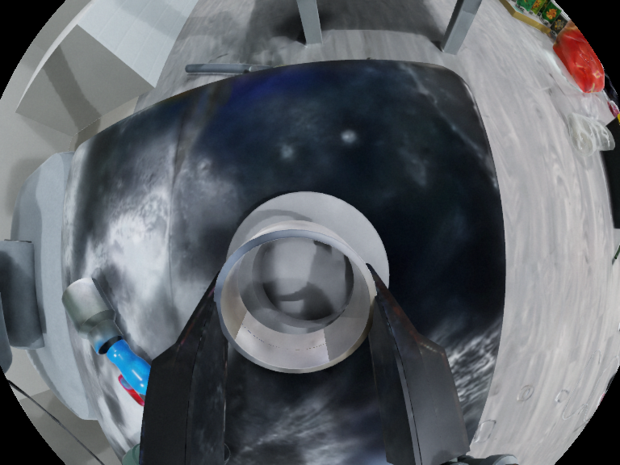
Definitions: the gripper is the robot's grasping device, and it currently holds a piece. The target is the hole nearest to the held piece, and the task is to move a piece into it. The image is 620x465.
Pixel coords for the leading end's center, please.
(295, 285)
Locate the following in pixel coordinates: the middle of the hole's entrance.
(301, 277)
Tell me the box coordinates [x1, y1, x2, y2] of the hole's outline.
[252, 223, 355, 328]
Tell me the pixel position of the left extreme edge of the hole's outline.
(251, 275)
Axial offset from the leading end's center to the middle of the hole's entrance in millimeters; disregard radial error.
Hard to tell from nearly end-on: about 14 to 25 mm. A look from the side would help.
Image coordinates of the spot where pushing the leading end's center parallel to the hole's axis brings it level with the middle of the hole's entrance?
(306, 277)
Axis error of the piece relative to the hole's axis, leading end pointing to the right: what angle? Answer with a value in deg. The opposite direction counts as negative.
-11
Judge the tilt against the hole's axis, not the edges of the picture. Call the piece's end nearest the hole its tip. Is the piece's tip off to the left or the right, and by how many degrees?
The left, 11°
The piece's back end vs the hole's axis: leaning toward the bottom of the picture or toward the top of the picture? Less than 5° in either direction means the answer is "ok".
down
